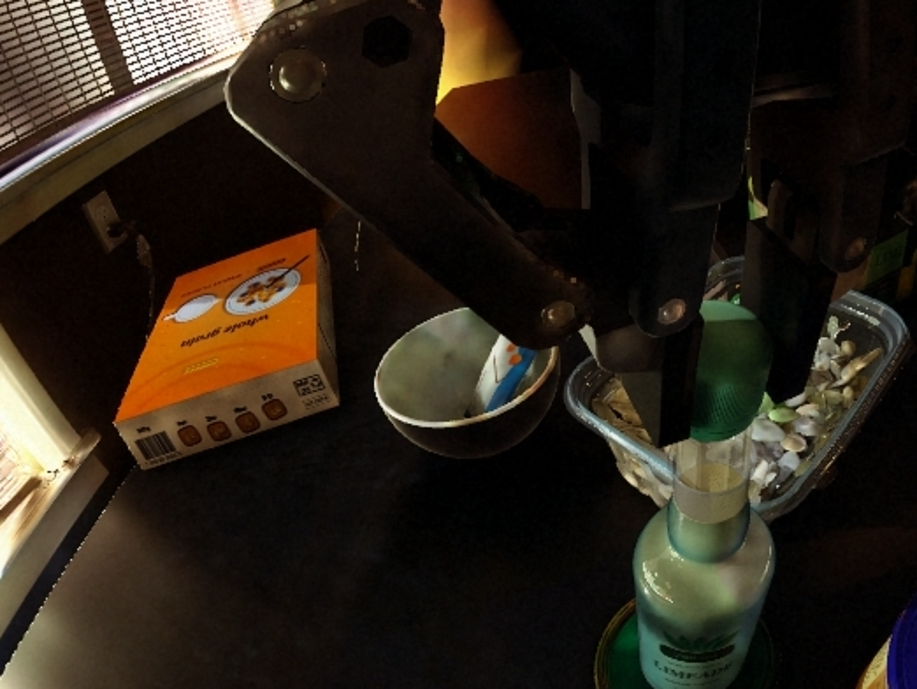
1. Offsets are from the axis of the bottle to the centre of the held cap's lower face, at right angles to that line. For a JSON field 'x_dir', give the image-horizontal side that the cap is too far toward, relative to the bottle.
left
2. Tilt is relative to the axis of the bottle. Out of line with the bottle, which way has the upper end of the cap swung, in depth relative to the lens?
Toward the lens
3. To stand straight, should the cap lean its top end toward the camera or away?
away
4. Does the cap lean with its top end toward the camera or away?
toward
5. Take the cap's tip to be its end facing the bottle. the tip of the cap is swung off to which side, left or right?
left
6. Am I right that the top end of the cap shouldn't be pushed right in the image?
Yes
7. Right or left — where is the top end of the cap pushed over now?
It is pushed over to the right.
